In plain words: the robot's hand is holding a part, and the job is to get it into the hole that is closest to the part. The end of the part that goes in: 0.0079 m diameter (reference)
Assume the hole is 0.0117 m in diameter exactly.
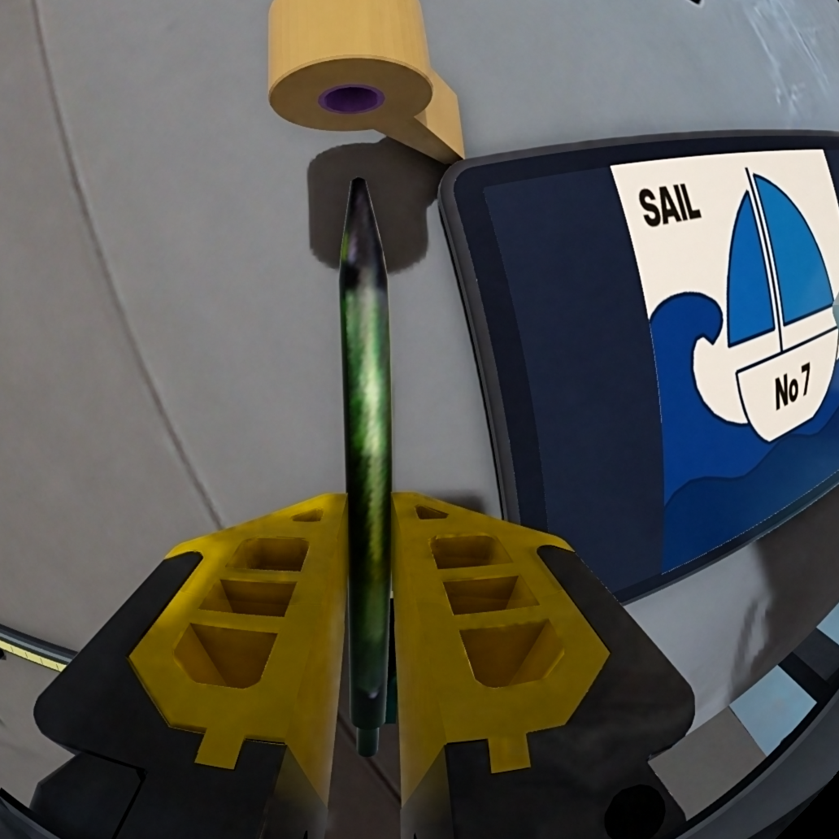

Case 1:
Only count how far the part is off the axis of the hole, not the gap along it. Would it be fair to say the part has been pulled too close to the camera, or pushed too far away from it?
pulled
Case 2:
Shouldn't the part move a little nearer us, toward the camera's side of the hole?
No
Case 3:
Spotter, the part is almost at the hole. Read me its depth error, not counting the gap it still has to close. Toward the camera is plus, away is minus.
+3.1 mm
